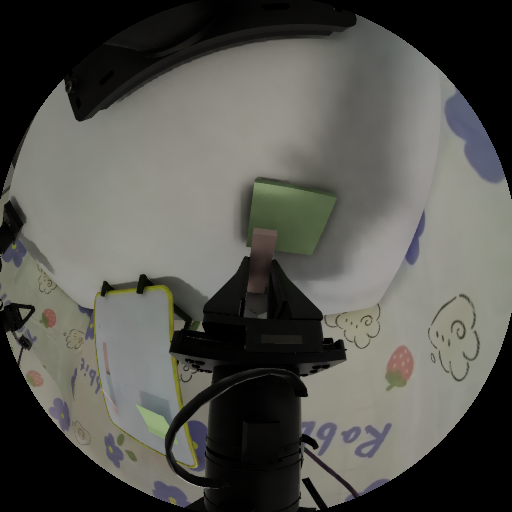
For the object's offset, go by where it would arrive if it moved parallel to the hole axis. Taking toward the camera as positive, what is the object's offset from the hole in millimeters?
2.3 mm

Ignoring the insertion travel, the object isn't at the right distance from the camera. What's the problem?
It's too close to the camera.

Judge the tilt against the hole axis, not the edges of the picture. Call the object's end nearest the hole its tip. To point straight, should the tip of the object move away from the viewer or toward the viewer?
away

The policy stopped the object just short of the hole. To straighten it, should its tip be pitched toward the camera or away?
Its tip should be pitched away from the camera.

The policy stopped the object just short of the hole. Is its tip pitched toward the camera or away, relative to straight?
Its tip is pitched toward the camera.

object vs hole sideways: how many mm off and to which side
4.9 mm, left

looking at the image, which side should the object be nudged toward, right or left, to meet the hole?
right

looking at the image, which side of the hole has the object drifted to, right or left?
left
